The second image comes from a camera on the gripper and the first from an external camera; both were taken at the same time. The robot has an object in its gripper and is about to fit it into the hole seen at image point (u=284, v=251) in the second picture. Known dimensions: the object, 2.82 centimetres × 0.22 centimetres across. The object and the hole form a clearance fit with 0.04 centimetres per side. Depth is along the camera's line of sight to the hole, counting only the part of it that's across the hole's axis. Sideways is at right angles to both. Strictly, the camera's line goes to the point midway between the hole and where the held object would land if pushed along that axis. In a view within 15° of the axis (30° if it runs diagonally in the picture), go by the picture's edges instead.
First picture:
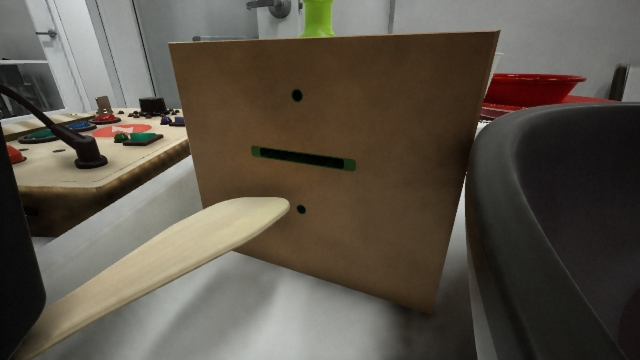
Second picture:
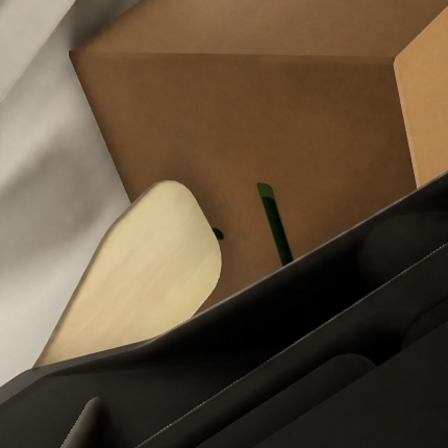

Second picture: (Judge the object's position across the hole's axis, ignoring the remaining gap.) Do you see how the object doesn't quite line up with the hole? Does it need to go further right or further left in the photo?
It needs to go further right.
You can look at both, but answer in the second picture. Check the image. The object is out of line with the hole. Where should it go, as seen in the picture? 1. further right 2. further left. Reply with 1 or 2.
1
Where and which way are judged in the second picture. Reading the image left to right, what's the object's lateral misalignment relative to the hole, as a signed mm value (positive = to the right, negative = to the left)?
-17.4 mm
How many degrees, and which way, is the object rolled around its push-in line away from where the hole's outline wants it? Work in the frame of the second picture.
11° counterclockwise.
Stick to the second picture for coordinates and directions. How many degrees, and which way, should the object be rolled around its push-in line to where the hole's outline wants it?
11° clockwise.
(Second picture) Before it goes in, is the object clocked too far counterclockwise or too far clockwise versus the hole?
counterclockwise
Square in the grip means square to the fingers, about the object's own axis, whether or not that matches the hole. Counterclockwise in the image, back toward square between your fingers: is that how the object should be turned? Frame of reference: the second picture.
Yes
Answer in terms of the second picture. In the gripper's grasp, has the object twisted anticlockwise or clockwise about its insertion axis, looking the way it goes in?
Clockwise
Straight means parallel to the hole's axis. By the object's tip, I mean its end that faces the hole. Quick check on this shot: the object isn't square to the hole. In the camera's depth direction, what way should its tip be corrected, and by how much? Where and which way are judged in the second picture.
Toward the camera, 4°
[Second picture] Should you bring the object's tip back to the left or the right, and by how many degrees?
The right, 3°
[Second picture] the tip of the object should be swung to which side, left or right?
right
